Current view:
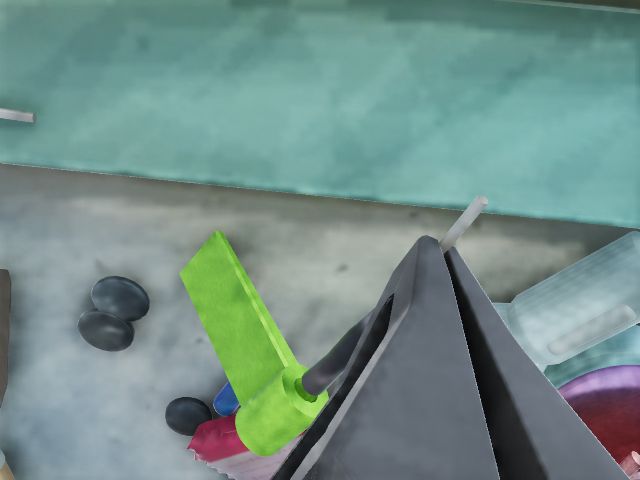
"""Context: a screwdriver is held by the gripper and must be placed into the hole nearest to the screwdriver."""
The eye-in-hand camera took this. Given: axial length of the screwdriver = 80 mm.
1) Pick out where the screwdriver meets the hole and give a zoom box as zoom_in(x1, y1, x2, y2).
zoom_in(210, 310, 370, 470)
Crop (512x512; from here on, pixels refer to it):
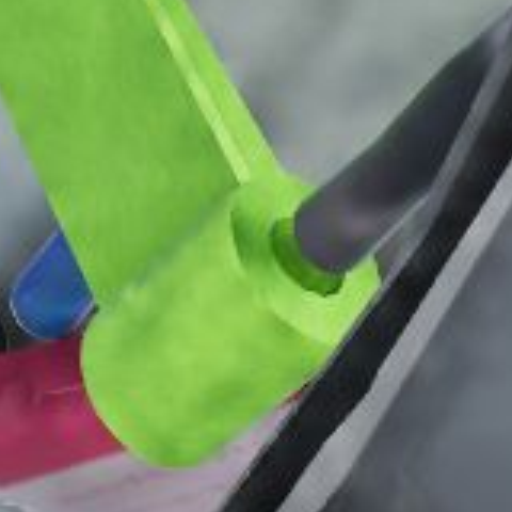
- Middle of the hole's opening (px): (307, 255)
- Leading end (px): (329, 234)
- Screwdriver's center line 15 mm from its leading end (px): (415, 162)
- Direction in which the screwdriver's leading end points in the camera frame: [-0.49, 0.56, 0.67]
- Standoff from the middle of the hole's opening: 9.2 mm
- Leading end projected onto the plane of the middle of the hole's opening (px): (266, 286)

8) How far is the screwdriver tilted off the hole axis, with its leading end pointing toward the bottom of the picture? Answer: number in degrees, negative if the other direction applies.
0

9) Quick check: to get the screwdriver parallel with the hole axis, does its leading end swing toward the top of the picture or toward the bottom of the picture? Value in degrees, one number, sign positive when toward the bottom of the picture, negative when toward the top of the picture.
0

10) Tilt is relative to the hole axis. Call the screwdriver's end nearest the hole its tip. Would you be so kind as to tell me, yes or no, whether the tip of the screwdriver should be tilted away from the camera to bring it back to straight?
No

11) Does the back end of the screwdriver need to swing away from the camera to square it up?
Yes

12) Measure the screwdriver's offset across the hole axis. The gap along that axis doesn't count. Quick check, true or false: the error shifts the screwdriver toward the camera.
True

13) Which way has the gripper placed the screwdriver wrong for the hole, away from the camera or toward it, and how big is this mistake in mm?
Toward the camera, 7.4 mm.
